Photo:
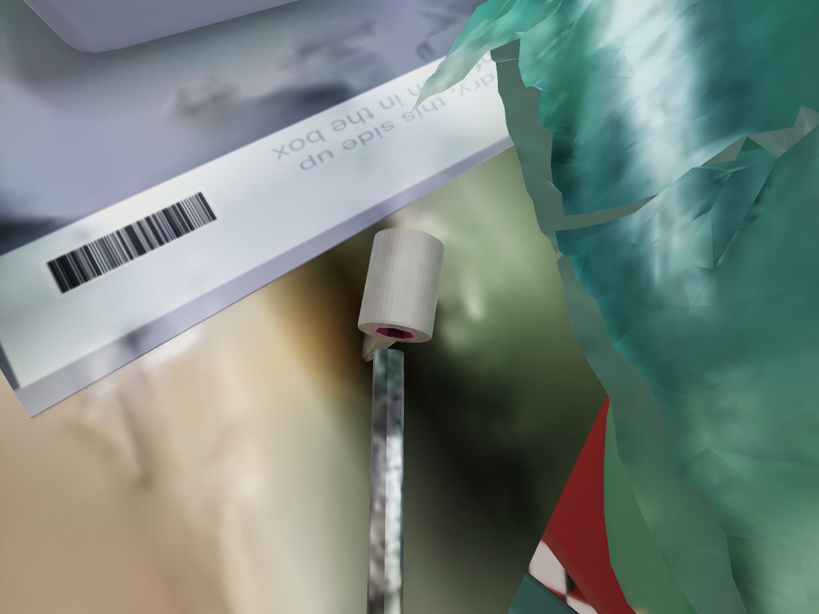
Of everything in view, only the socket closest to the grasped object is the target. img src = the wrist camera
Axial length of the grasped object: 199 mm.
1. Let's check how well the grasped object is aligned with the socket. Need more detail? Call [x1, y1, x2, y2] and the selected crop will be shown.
[220, 280, 490, 550]
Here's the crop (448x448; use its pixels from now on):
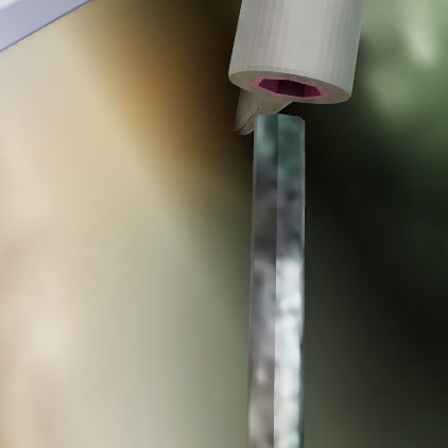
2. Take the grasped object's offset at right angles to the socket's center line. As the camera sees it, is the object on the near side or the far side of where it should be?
the near side
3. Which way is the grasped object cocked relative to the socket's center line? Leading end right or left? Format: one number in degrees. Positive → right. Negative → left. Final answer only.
-8
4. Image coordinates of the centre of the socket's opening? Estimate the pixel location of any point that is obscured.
(289, 88)
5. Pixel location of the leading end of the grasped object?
(279, 118)
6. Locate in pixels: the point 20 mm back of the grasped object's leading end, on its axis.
(276, 284)
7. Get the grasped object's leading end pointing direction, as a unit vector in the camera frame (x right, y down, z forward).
[0.01, -0.96, 0.27]
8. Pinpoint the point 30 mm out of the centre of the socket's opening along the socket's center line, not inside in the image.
(249, 324)
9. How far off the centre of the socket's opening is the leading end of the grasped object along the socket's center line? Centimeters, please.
0.50 cm
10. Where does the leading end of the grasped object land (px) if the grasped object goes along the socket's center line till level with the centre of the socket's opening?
(286, 80)
